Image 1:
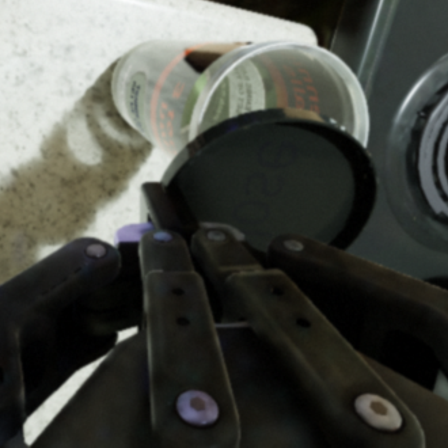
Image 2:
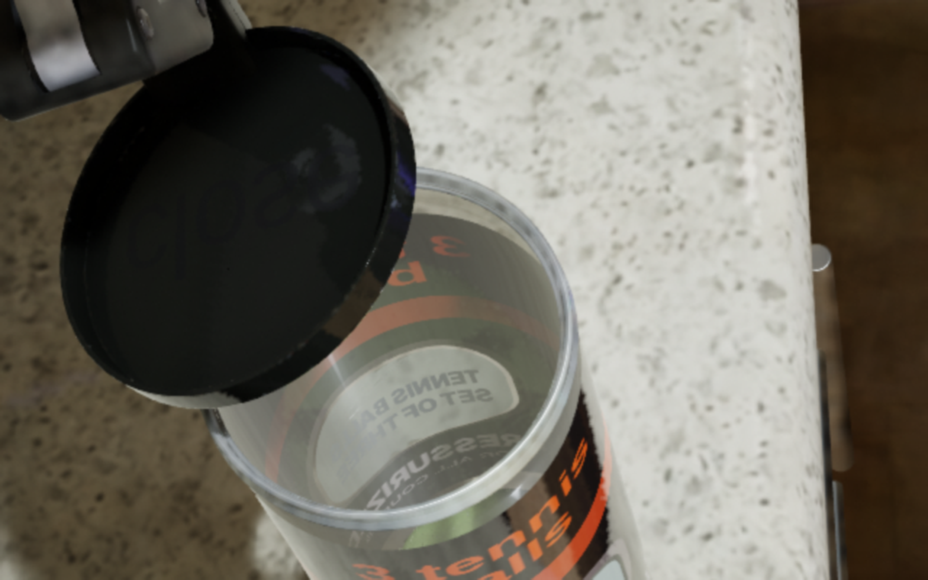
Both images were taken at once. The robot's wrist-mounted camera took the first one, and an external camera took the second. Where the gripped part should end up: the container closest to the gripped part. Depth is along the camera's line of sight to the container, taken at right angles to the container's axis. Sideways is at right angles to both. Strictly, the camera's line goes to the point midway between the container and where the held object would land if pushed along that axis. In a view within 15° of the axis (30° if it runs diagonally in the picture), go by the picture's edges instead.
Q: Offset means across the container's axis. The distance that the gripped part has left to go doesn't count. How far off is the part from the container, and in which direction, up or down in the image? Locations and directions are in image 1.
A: 25.9 mm down
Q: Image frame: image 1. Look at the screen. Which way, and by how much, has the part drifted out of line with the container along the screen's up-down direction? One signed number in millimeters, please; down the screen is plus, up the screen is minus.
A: +25.9 mm
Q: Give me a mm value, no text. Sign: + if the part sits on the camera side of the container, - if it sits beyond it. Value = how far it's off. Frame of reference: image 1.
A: 9.2
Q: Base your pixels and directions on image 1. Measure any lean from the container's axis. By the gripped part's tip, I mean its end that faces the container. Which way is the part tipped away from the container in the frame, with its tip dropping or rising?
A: rising
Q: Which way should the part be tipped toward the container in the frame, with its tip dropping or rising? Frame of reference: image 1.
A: dropping
